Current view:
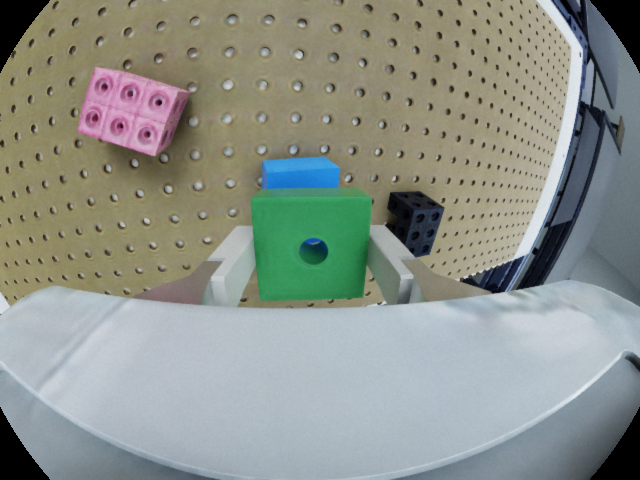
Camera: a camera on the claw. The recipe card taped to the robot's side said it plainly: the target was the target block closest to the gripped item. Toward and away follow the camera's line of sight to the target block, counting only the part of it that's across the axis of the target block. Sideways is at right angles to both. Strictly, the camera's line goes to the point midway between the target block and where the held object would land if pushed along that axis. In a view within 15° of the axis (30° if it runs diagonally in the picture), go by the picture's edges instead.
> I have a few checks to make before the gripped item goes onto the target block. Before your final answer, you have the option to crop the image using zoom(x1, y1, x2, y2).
zoom(220, 100, 420, 300)
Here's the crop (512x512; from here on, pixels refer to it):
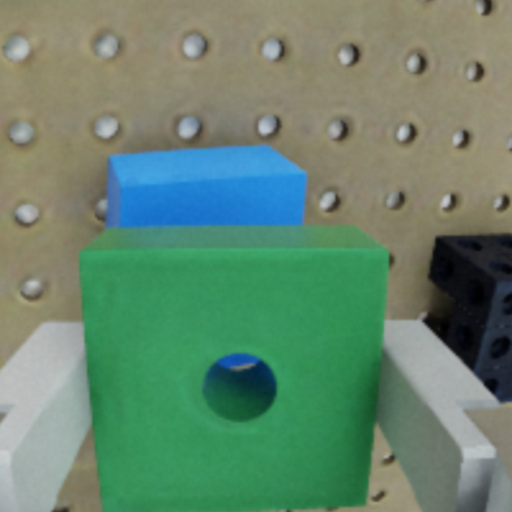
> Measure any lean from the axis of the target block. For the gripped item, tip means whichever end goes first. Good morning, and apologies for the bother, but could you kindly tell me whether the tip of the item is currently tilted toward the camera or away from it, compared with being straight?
Away
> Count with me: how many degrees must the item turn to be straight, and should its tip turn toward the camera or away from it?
19 degrees, toward the camera.
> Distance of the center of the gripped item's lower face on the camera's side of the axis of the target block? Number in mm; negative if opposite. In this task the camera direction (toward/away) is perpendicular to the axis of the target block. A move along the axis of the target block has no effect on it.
-4
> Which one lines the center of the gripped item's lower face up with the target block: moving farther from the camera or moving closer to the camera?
Closer
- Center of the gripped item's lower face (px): x=233, y=344
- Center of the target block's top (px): x=208, y=284
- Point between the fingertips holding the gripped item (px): x=233, y=356
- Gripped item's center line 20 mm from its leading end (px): x=234, y=373
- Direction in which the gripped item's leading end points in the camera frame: [-0.04, -0.34, 0.94]
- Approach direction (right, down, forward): [-0.31, -0.53, 0.79]
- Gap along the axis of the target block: 25 mm
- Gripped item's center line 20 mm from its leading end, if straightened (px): x=258, y=389
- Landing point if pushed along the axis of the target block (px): x=207, y=299
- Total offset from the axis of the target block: 5 mm
